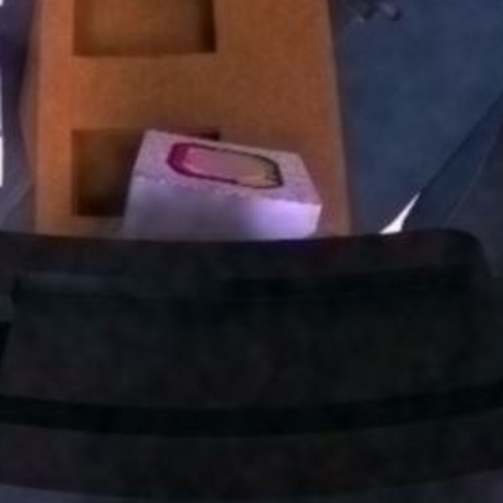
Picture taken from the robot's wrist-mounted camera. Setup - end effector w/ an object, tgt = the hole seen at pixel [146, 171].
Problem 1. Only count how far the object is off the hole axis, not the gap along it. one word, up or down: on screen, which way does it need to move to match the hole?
up
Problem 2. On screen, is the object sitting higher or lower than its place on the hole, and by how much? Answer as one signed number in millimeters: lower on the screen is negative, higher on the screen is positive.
-4 mm
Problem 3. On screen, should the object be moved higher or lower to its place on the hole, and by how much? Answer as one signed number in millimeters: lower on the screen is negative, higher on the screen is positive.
+4 mm
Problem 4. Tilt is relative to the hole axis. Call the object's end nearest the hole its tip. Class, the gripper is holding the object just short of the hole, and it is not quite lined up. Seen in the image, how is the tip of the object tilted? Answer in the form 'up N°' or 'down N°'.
up 24°
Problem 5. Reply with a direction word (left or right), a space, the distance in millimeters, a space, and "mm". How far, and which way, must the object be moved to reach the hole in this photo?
left 17 mm
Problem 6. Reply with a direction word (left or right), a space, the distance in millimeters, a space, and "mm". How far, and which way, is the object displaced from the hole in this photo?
right 17 mm
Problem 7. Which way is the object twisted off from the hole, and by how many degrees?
Clockwise, 13°
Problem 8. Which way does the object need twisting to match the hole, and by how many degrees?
Counterclockwise, 13°
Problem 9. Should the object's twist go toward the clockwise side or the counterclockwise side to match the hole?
counterclockwise
